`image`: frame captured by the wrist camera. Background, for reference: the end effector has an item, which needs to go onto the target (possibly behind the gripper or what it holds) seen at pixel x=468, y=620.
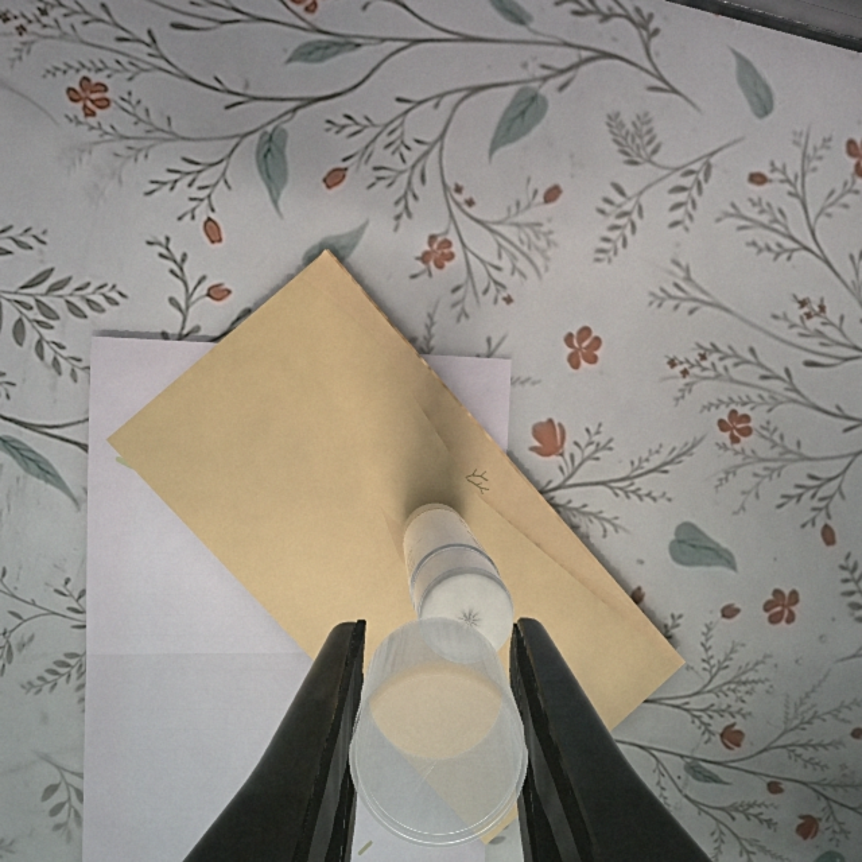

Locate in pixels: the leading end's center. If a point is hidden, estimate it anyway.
(435, 688)
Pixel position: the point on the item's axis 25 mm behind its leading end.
(438, 757)
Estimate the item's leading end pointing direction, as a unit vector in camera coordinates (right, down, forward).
[-0.01, 0.06, 1.00]
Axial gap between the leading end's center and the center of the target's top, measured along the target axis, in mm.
29.8 mm
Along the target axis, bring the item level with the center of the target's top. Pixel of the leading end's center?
(424, 627)
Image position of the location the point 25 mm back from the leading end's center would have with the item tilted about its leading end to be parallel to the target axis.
(451, 775)
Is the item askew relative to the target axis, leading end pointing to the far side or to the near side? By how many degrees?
far side, 6.8°
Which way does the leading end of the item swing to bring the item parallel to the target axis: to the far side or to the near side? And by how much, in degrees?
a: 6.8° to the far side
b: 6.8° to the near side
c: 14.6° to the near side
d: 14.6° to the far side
b
